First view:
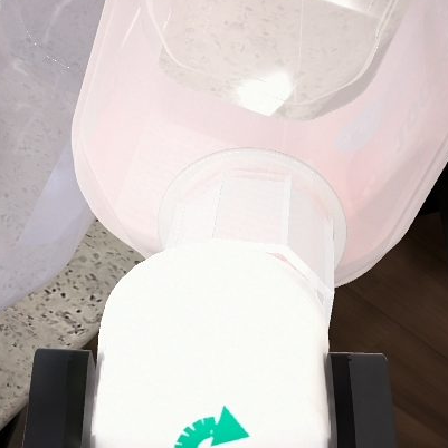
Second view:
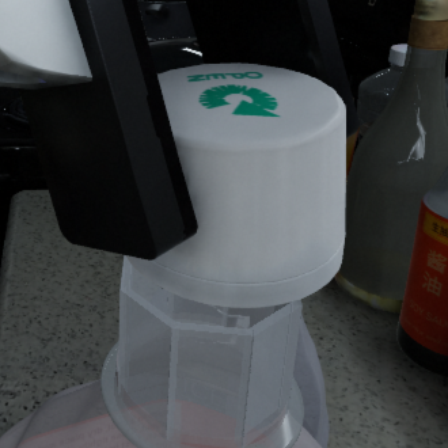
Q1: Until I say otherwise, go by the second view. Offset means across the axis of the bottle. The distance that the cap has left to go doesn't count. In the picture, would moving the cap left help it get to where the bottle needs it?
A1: Yes
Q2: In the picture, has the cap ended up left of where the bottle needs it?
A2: No
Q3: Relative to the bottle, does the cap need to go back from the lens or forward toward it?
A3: Forward toward the lens, 3.1 mm.
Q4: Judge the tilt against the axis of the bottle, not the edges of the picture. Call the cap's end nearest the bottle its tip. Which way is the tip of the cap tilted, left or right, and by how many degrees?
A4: Right, 3 degrees
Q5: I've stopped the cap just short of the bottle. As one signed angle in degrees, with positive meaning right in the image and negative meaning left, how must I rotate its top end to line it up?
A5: 3°
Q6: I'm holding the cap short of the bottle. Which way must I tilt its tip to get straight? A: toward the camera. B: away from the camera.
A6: A
